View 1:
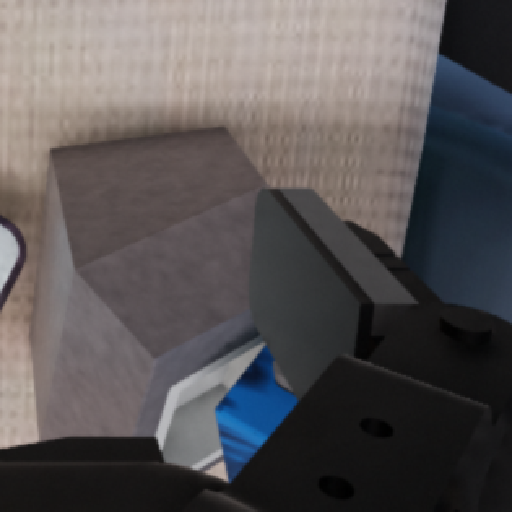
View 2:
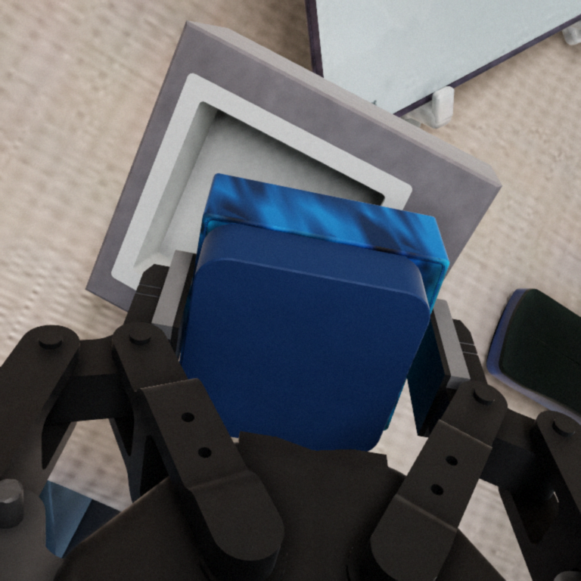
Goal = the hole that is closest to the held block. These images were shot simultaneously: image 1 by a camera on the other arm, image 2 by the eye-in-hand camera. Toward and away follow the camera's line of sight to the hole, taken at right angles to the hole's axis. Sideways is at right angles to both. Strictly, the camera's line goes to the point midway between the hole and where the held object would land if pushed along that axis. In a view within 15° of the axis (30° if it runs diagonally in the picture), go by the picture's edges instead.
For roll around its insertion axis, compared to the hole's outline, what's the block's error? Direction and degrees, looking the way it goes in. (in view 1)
Counterclockwise 11.6°
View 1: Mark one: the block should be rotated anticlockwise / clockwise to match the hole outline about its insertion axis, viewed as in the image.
clockwise
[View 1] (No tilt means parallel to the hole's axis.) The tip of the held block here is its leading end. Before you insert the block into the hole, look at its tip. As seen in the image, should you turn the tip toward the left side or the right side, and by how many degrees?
The right side, 18.0 degrees
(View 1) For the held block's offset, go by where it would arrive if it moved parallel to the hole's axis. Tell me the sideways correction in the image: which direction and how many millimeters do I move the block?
Left, 13.3 mm
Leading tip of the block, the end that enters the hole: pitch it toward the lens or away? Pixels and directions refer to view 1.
Toward the lens
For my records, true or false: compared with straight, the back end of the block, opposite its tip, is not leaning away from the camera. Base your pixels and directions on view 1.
True
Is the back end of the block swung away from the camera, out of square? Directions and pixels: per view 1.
No
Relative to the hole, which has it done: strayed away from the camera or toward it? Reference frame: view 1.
toward
